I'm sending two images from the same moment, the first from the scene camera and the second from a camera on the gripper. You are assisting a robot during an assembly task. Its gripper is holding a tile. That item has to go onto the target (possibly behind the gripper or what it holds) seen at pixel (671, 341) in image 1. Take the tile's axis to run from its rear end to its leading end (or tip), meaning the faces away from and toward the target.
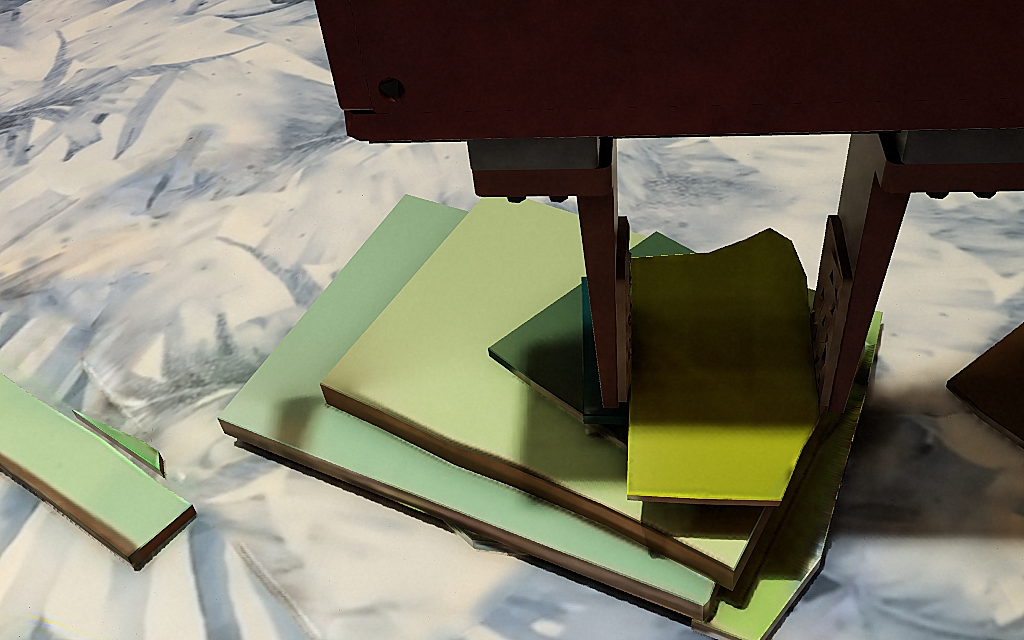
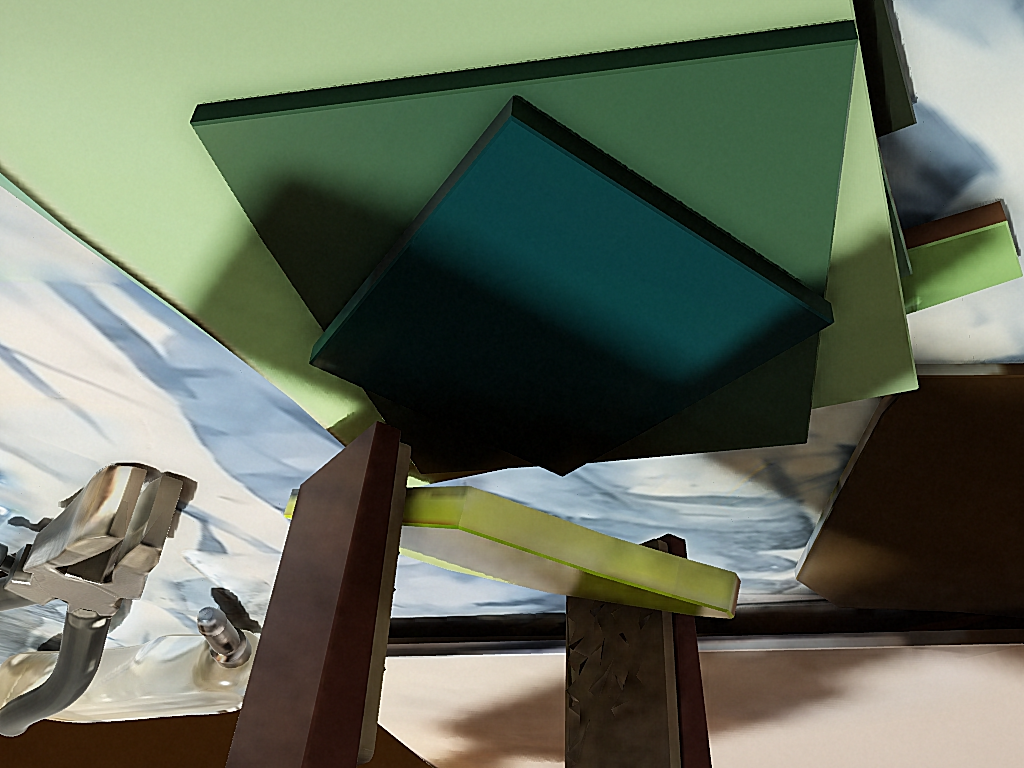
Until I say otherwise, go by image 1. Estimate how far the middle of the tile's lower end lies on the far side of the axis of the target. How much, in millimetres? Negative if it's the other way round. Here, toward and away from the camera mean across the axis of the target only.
-22.8
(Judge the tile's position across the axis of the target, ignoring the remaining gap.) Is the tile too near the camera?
Yes
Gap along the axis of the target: 16.0 mm
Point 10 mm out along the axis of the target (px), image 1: (671, 314)
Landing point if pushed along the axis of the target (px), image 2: (509, 439)
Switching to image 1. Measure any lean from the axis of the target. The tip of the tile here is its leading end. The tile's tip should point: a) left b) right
b
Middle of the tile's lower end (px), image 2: (502, 532)
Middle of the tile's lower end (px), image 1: (720, 362)
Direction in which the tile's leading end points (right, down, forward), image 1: [0.12, 0.43, 0.89]
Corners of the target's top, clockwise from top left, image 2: (512, 115), (840, 324), (564, 479), (284, 361)
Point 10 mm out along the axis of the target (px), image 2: (540, 406)
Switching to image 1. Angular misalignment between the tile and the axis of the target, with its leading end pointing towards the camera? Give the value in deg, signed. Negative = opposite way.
-21
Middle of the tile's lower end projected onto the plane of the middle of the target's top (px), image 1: (717, 406)
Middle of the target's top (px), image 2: (544, 344)
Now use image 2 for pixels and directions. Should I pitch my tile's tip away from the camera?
Yes.
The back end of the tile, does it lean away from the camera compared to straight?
Yes
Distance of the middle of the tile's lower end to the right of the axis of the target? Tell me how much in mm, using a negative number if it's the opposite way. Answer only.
-4.1
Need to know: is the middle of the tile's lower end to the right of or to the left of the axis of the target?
Left
